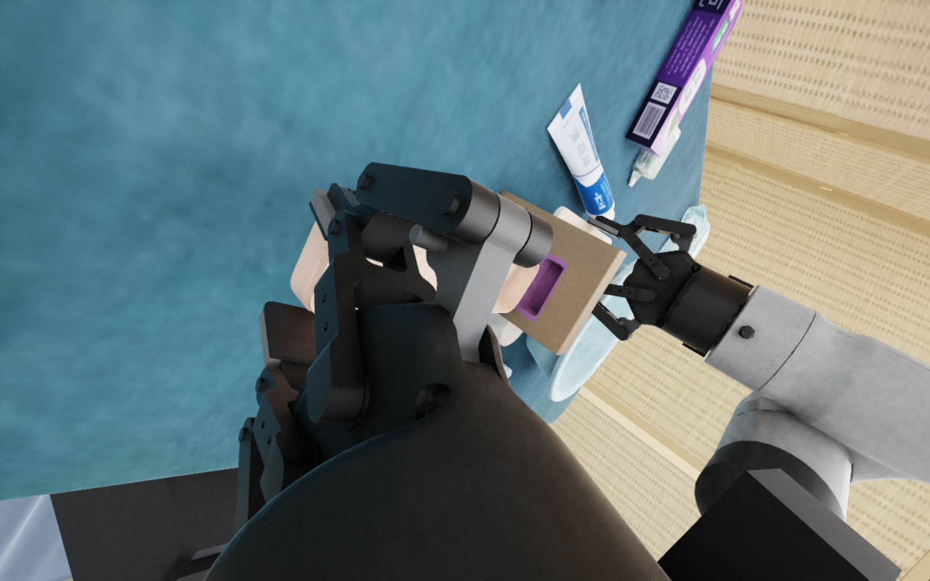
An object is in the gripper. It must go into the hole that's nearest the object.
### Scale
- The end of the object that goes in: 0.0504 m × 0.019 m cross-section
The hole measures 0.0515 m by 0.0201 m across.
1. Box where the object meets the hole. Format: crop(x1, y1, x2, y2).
crop(370, 170, 610, 410)
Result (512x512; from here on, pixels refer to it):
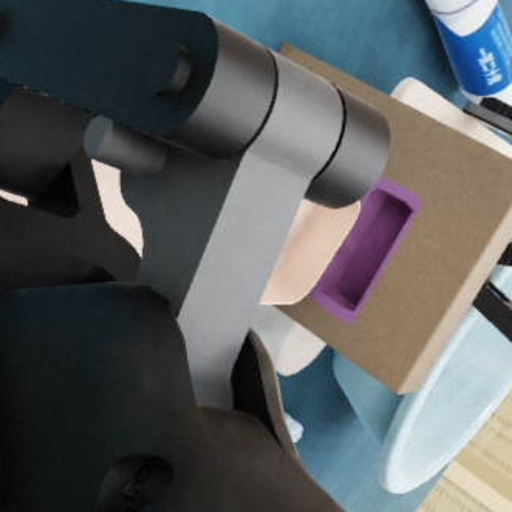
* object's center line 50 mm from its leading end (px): [254, 233]
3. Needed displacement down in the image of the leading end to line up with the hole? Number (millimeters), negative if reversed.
0
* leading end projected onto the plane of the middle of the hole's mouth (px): [352, 246]
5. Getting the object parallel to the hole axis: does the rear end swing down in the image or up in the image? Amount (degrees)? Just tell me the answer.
up, 1°
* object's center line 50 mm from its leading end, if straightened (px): [255, 230]
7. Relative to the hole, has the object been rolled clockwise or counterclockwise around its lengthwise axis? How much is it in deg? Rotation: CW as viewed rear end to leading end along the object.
clockwise, 4°
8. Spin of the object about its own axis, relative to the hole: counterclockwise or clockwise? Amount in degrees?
clockwise, 4°
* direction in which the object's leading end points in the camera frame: [0.55, 0.04, 0.83]
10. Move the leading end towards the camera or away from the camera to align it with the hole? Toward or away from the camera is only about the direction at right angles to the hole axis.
towards
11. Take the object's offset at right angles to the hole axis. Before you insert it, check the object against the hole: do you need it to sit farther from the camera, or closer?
Closer
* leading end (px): [318, 241]
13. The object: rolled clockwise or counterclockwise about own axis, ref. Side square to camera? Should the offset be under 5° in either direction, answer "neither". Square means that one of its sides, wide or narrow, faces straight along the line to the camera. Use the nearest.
clockwise
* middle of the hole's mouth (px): [363, 249]
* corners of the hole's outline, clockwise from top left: [374, 184], [414, 207], [352, 314], [315, 289]
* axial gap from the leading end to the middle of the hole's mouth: 32 mm
